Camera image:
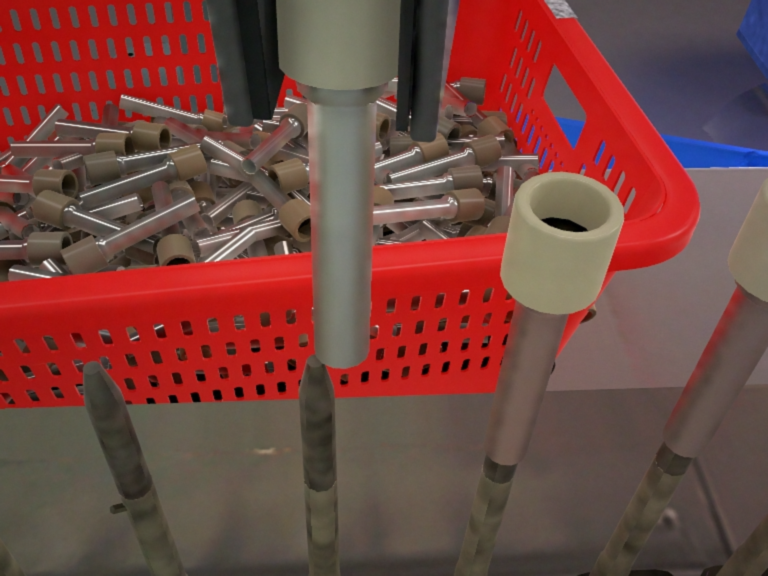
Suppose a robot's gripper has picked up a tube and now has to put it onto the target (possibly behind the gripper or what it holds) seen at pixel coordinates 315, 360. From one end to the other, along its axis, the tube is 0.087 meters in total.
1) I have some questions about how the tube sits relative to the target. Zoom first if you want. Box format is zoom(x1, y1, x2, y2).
zoom(240, 280, 460, 500)
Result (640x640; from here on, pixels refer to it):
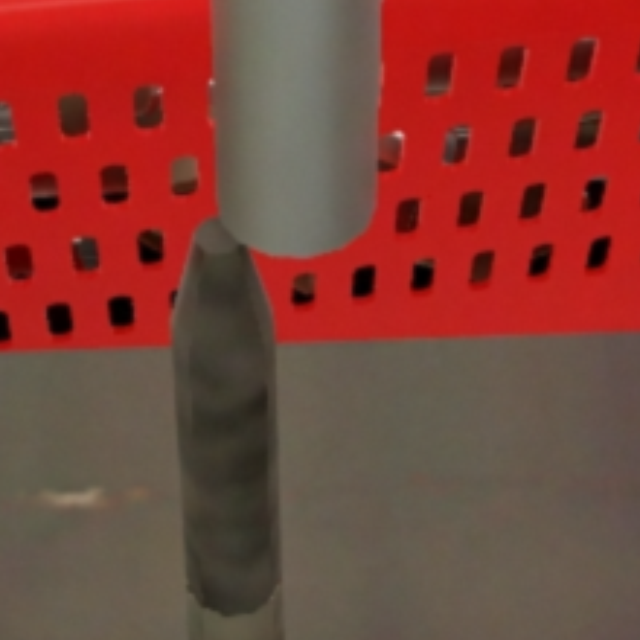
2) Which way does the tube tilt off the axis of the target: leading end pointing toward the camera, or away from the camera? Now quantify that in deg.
toward, 7.8°
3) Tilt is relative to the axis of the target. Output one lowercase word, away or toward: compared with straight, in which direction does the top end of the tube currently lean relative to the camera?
away
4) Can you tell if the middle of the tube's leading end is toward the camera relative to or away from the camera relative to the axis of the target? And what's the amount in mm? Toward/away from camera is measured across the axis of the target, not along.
toward, 4.9 mm
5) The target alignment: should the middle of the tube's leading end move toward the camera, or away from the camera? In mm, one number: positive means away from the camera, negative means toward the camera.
+4.9
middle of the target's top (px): [219, 234]
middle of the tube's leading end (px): [296, 202]
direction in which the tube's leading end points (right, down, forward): [-0.03, 0.79, 0.62]
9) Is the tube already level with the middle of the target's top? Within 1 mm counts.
no
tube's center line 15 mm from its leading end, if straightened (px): [295, 68]
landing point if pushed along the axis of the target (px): [296, 280]
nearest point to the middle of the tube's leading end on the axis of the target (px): [216, 155]
